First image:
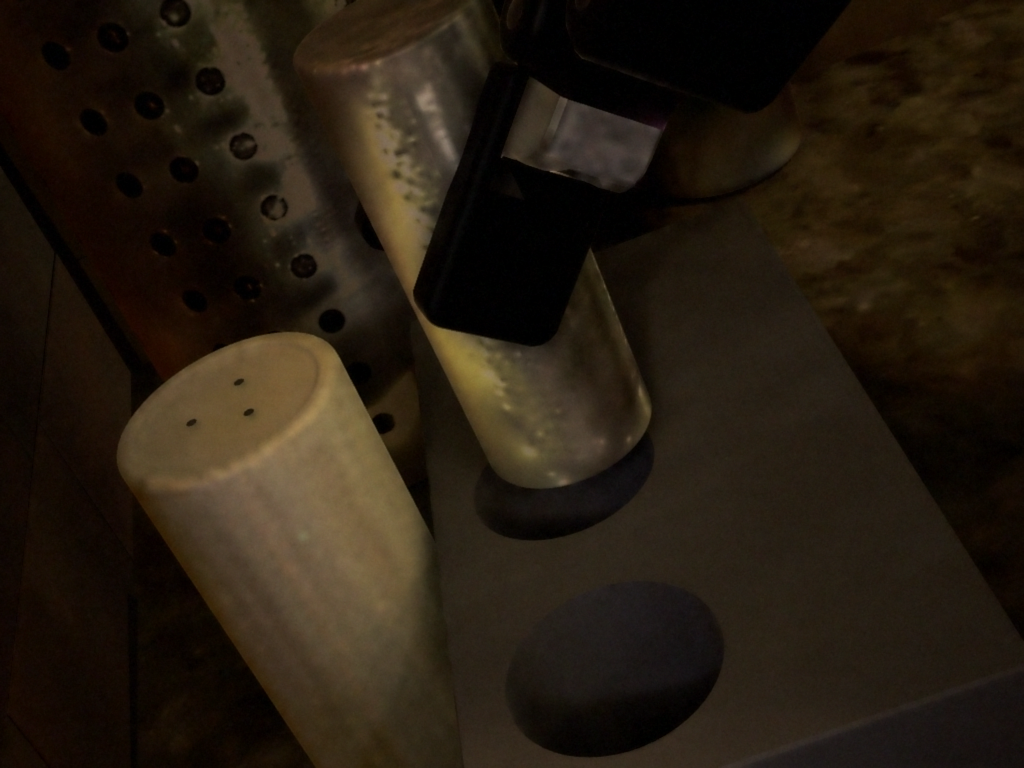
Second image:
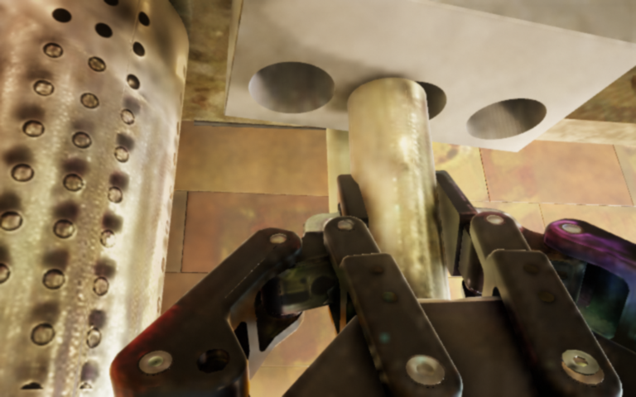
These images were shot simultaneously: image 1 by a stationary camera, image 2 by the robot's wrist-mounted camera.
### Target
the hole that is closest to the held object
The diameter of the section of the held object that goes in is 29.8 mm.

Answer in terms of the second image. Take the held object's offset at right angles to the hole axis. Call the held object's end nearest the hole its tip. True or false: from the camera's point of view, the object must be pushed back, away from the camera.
True

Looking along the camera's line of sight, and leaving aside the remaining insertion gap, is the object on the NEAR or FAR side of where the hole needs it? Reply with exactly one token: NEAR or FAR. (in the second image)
NEAR

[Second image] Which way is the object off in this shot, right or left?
It's off to the left.

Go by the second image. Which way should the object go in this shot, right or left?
It should go right.
